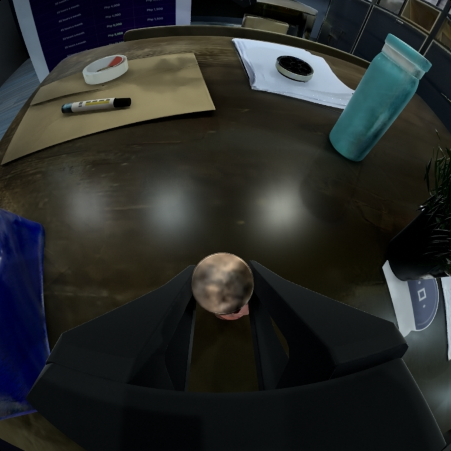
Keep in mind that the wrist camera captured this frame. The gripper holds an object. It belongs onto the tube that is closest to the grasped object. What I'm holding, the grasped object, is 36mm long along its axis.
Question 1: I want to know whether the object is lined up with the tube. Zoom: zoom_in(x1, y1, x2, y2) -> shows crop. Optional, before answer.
zoom_in(170, 240, 300, 370)
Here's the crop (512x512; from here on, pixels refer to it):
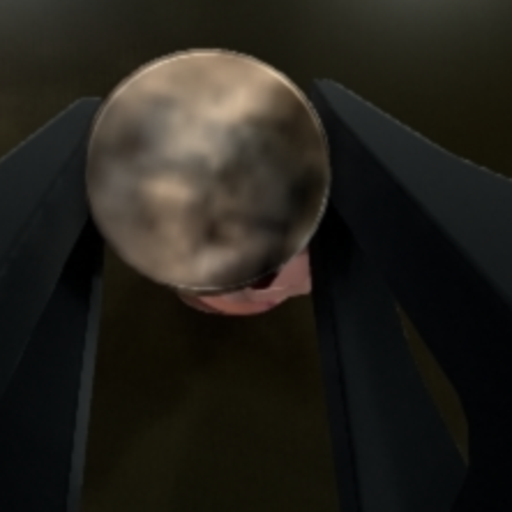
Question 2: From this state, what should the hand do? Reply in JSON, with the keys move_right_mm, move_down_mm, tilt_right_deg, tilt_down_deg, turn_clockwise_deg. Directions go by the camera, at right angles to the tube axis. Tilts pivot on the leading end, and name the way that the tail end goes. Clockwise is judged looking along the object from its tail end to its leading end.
{"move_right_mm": 10.1, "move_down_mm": 3.5, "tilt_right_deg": 5, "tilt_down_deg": 0, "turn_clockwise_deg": 0}
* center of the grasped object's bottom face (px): [205, 207]
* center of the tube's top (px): [271, 233]
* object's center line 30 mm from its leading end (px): [206, 175]
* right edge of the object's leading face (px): [296, 206]
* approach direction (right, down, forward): [-0.11, 0.40, 0.91]
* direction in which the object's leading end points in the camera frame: [-0.02, 0.41, 0.91]
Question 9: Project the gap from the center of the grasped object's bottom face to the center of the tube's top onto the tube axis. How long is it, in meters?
Can't tell exactly when looking along the axis: roughly 0.0000 to 0.0080 m. A side view would settle it.
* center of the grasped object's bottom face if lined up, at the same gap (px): [275, 231]
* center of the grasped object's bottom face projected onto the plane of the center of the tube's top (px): [203, 209]
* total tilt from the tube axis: 5°
